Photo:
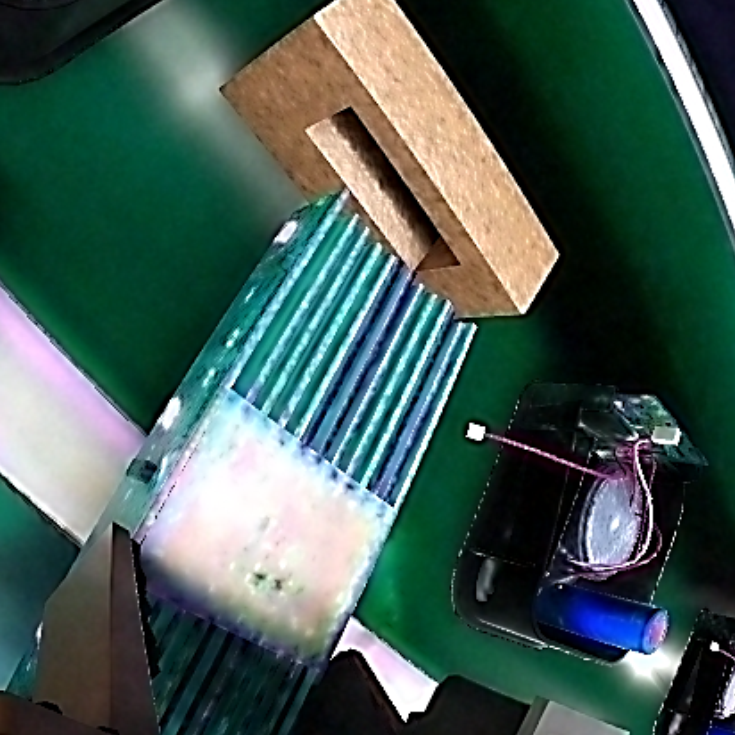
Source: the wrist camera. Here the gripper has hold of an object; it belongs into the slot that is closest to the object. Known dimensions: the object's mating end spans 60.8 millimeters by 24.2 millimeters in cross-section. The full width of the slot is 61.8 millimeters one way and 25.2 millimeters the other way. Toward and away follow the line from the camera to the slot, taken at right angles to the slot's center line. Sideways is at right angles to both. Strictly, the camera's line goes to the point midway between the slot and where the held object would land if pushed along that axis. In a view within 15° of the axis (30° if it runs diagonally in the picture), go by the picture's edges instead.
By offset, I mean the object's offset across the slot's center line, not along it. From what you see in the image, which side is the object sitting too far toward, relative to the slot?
The right
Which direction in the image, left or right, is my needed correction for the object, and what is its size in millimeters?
Left, 15.5 mm
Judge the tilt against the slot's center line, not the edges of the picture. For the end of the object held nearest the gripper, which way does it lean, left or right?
right
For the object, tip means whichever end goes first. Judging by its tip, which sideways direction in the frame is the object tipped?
Left
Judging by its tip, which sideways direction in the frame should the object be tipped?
Right
